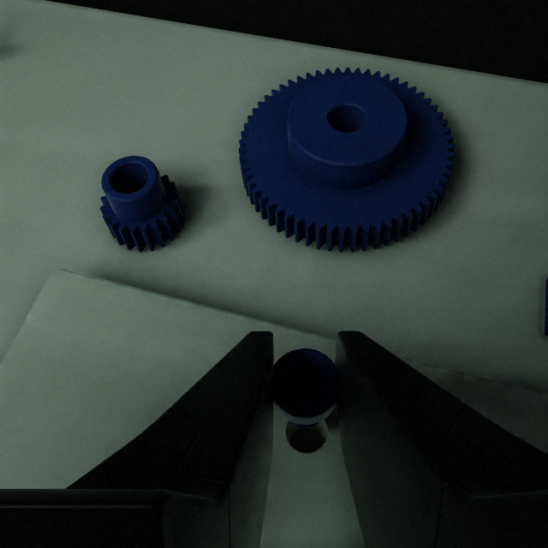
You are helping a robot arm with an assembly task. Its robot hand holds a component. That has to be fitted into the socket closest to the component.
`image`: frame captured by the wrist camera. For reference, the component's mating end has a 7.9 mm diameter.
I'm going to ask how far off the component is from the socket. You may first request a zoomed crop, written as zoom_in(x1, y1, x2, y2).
zoom_in(230, 320, 400, 490)
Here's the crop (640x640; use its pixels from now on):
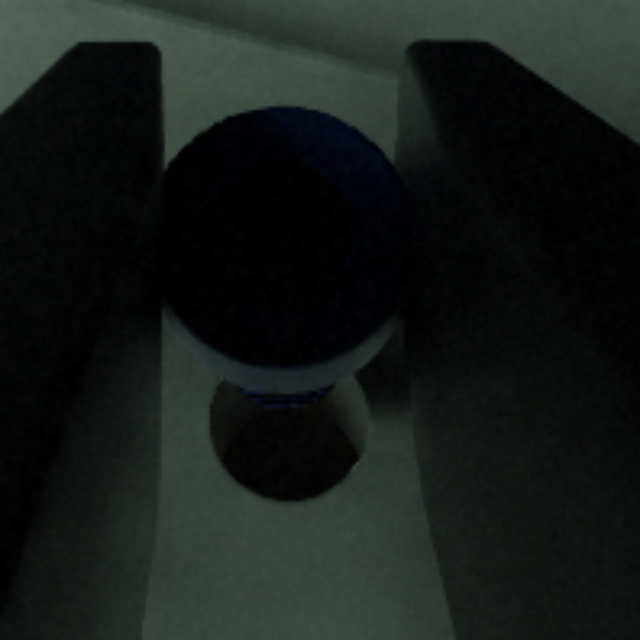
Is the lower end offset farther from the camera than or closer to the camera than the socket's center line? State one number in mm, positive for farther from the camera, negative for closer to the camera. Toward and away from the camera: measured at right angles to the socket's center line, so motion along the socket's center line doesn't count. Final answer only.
3.7
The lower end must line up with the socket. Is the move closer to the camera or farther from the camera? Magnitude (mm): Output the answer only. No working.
3.7 mm closer
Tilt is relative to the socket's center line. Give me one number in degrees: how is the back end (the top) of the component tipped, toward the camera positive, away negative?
+7°
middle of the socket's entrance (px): [289, 420]
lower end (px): [284, 337]
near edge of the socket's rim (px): [292, 499]
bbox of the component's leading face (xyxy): [215, 268, 353, 407]
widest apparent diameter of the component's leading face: 141 px
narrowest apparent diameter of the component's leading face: 137 px
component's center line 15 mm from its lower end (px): [282, 286]
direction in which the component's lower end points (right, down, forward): [0.05, 0.38, 0.92]
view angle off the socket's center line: 15 degrees
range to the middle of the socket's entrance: 13.7 cm
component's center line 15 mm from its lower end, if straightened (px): [280, 251]
